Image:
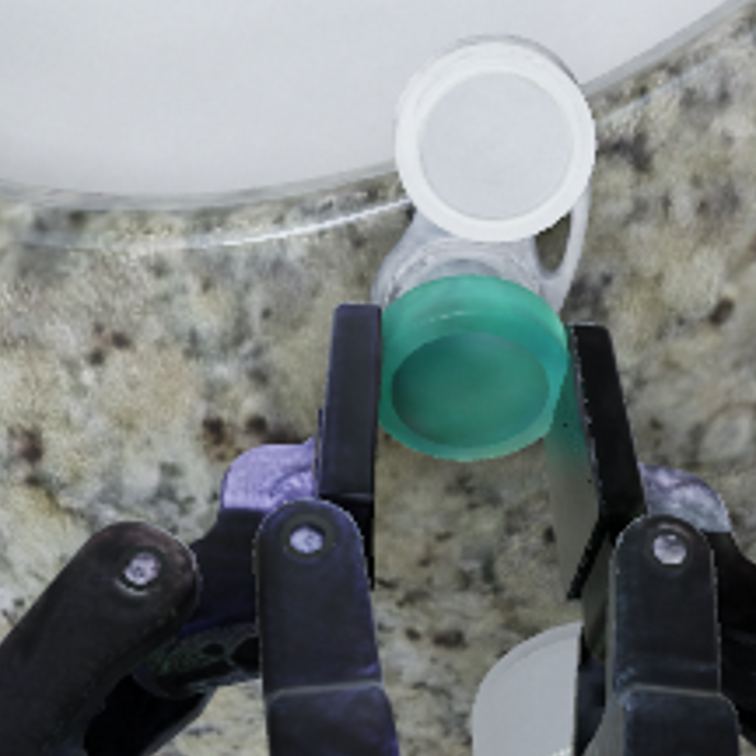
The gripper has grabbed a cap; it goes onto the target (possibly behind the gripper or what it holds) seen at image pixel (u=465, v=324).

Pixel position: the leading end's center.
(467, 352)

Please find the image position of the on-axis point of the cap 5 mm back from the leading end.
(469, 374)

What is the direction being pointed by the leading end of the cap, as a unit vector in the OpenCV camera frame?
[-0.08, -0.68, 0.73]

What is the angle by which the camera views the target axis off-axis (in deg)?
23 deg

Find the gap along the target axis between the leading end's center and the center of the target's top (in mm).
11.2 mm

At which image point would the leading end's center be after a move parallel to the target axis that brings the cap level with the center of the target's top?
(464, 324)

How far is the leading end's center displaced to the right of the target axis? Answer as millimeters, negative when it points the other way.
0.0

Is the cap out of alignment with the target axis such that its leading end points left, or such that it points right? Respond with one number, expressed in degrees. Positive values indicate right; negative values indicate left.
+2

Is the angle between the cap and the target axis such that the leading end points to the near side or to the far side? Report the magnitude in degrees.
Near side, 16 deg

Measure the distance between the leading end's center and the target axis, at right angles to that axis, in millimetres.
0.1 mm
